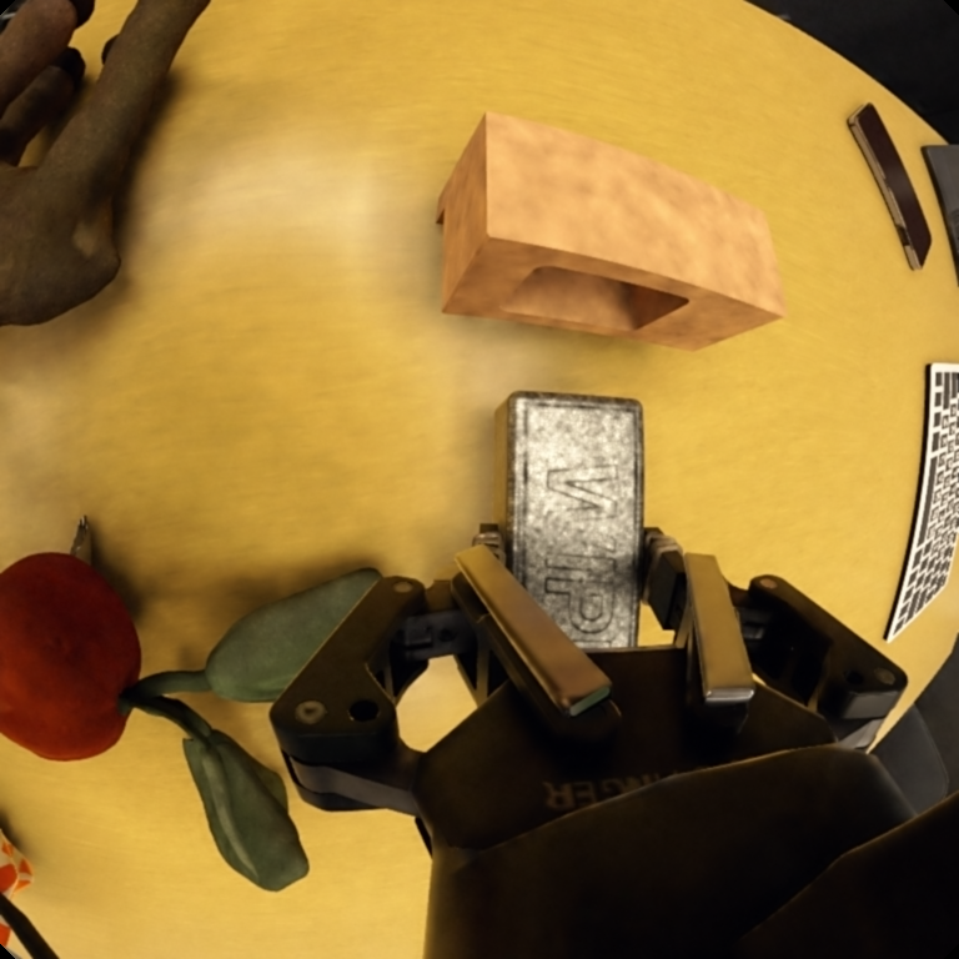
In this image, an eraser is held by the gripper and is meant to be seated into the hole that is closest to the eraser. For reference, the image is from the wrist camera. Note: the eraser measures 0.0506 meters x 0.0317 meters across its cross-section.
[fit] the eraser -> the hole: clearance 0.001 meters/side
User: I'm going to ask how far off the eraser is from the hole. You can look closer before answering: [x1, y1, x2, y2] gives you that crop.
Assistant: [350, 220, 850, 720]
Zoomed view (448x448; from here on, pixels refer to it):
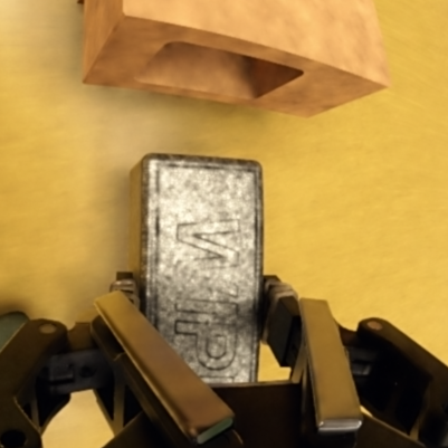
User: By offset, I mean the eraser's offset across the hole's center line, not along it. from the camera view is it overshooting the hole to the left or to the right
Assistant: to the left
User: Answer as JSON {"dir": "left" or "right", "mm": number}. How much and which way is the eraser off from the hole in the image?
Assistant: {"dir": "left", "mm": 11.3}
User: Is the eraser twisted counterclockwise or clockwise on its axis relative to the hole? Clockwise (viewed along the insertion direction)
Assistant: counterclockwise
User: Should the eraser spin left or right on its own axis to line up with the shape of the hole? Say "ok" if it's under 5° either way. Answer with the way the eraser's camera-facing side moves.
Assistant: right
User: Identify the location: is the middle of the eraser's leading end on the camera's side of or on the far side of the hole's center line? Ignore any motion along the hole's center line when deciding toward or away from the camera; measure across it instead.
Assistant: far side
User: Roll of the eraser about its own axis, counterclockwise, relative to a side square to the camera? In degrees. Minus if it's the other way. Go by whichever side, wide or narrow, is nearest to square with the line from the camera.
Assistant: -19.2
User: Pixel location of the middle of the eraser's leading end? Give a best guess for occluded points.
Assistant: [194, 161]
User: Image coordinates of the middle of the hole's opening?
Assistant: [219, 74]
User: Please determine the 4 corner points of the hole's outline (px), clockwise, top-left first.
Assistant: [168, 38], [309, 72], [254, 100], [131, 81]
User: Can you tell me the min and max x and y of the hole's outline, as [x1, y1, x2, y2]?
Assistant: [131, 38, 309, 100]
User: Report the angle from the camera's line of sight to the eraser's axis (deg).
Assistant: 78.0°
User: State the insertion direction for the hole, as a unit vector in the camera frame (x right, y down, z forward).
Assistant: [0.00, -1.00, 0.03]
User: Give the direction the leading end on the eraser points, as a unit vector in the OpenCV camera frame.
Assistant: [0.01, -1.00, 0.04]
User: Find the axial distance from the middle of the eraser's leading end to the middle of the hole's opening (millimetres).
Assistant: 23.5 mm
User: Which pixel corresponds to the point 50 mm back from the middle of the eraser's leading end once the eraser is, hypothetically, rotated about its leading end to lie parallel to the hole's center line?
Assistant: [195, 283]
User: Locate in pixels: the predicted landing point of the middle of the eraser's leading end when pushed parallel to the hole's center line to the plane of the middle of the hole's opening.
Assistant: [192, 107]
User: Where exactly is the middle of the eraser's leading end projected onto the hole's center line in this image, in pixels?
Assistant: [223, 139]
